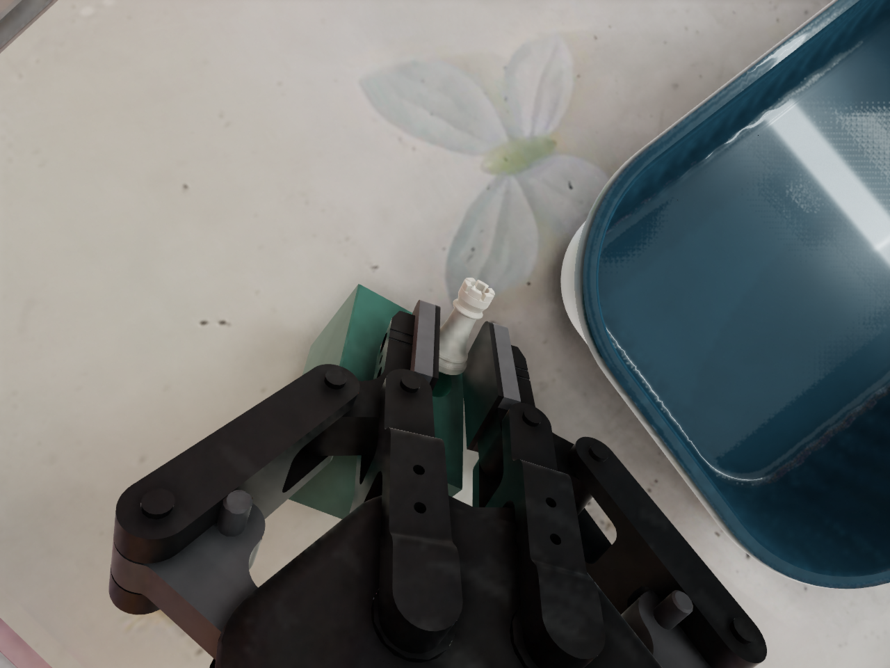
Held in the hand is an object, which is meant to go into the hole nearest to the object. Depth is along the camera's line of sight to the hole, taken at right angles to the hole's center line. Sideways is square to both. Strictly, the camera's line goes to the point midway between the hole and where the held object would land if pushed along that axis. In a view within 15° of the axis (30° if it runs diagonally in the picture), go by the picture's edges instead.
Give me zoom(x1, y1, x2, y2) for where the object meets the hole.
zoom(370, 220, 570, 420)
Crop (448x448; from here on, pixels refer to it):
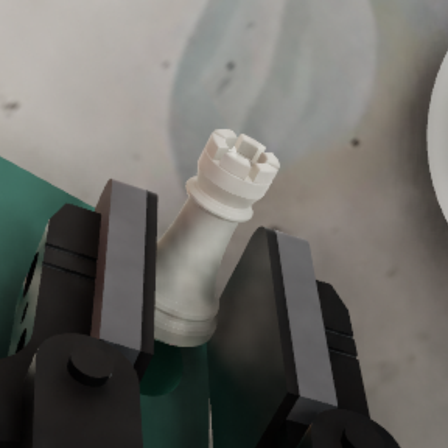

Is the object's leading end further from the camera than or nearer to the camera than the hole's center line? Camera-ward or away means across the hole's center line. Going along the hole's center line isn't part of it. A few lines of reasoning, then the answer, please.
Leading end at [157, 311], hole at [131, 342]
Gap along the axis ≈ 5.4 mm
Pushed straight in, it lands at [137, 332]
Its miss has a component of 10.8 px further from the camera
Scale that way ≈ 4.14 px/mm
Offset = 10.8 / 4.14 = 2.6 mm
=> Further

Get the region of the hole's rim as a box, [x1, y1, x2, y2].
[77, 290, 183, 395]

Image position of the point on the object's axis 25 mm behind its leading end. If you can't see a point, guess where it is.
[234, 172]

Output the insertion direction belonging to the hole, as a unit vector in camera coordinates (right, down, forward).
[-0.58, 0.59, 0.56]

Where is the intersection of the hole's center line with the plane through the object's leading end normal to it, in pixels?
[152, 321]
